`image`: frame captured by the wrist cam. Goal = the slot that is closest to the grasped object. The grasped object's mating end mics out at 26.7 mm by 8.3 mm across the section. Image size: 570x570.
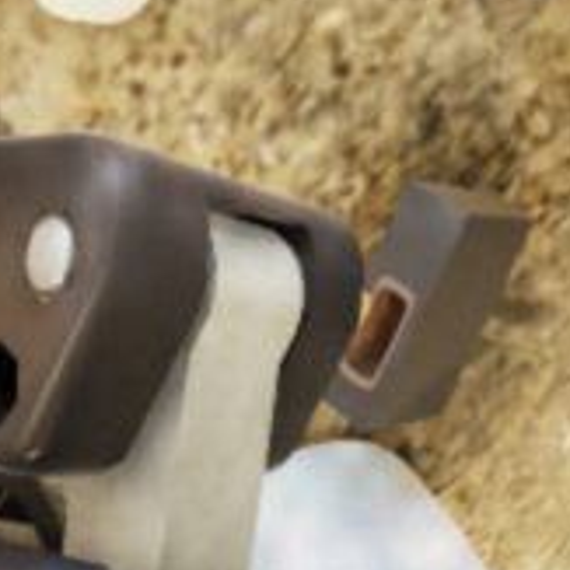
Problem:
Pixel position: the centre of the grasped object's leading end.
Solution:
(350, 325)
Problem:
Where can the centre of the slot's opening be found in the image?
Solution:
(376, 333)
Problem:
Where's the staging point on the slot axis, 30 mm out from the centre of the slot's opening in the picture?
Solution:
(318, 338)
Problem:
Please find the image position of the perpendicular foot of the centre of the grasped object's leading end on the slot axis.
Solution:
(344, 336)
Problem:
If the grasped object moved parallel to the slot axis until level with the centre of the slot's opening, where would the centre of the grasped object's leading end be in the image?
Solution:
(382, 323)
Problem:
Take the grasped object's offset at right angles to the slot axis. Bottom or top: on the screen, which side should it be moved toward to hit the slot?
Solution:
bottom
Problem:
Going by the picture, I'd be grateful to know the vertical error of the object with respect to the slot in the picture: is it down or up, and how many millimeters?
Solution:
Up, 3 mm
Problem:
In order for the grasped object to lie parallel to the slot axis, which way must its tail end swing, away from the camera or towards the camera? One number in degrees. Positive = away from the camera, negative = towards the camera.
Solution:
6
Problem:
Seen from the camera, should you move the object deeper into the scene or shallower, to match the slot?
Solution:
Deeper
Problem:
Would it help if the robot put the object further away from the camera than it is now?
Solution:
Yes
